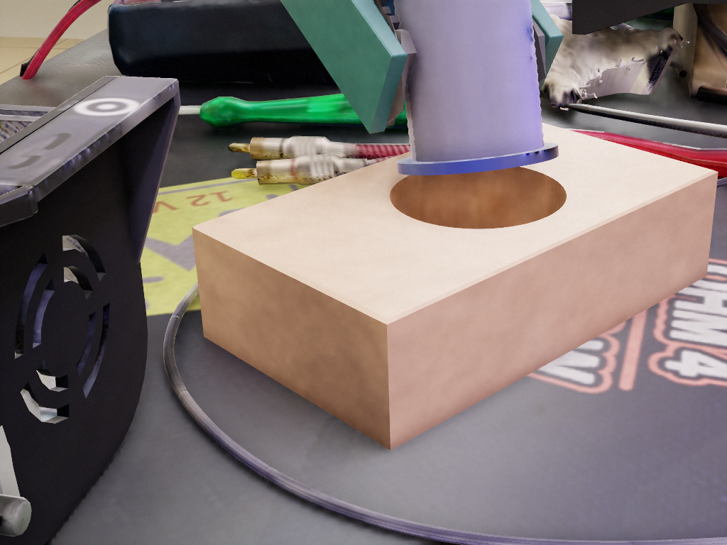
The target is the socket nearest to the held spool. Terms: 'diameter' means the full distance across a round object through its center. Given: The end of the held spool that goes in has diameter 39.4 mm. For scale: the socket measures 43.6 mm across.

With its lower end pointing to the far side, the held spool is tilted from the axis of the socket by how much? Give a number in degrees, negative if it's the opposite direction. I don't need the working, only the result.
-14.4
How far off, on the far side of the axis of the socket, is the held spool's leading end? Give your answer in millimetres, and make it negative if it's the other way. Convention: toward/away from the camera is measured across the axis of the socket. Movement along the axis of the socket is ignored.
-0.2
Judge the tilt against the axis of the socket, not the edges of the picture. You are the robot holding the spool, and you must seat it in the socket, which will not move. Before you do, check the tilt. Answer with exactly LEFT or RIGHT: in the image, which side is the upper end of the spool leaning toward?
LEFT
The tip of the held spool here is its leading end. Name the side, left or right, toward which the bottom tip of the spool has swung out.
right
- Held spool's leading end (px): (477, 163)
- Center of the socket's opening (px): (477, 193)
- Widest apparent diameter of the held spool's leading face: 162 px
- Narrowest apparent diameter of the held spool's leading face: 17 px
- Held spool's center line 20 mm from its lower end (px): (469, 80)
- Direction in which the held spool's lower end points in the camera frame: [0.11, 0.98, 0.19]
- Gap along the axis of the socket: 8.1 mm
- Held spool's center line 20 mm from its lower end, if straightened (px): (478, 83)
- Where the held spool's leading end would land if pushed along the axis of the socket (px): (477, 193)
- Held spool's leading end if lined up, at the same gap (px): (477, 162)
